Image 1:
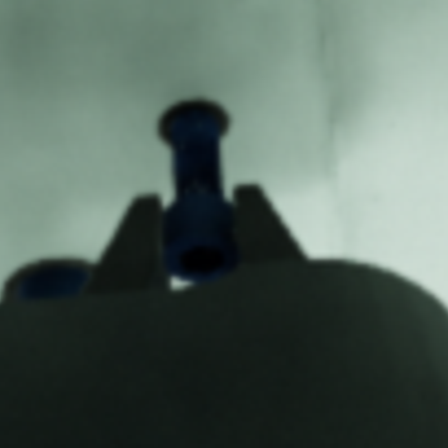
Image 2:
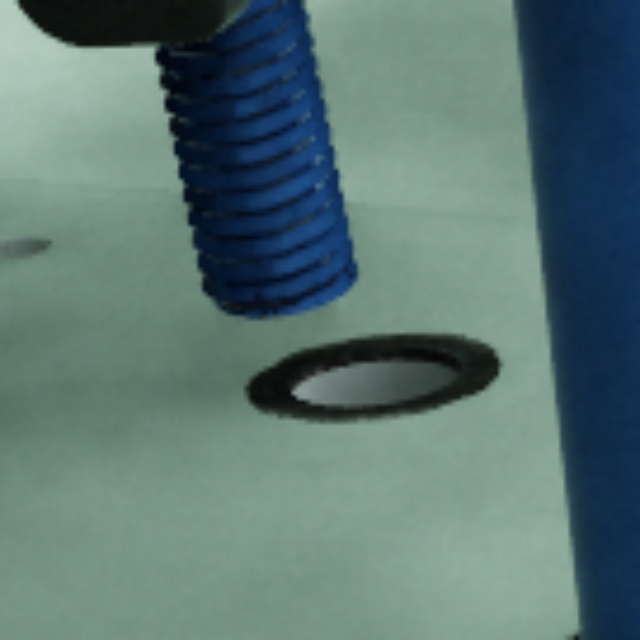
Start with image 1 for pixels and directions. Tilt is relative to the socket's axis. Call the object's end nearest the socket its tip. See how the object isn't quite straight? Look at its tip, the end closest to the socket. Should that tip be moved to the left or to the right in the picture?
Left

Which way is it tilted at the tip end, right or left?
right

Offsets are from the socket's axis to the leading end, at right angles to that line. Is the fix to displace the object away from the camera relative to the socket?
Yes

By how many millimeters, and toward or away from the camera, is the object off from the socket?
4.8 mm toward the camera.

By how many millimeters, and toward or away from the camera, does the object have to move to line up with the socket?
4.8 mm away from the camera.
